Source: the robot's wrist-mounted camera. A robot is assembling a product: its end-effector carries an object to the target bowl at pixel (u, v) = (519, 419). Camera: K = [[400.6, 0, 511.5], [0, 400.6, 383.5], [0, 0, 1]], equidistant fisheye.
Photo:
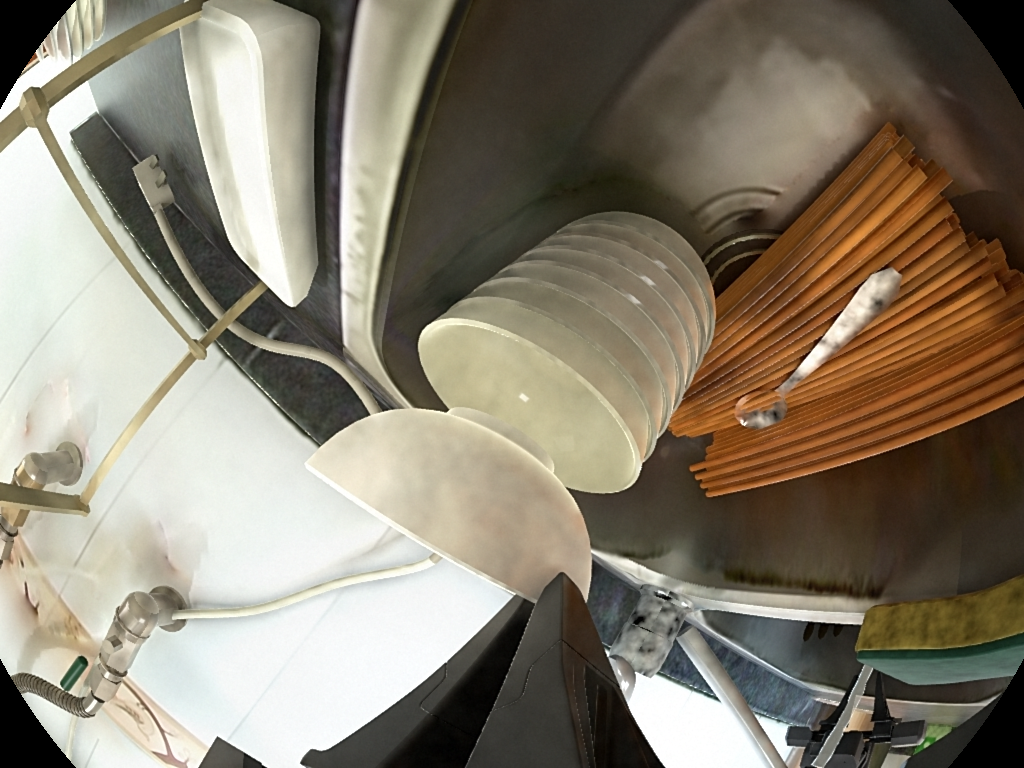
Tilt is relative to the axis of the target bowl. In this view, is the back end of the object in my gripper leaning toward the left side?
No
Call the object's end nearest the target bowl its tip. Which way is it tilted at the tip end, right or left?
left
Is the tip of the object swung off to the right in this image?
No.
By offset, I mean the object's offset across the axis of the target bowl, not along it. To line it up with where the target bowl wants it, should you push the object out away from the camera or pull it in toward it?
Push out
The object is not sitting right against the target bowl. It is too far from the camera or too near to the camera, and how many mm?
Too near to the camera, by 10 mm.
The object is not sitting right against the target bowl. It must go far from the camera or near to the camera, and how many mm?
Far from the camera, by 10 mm.
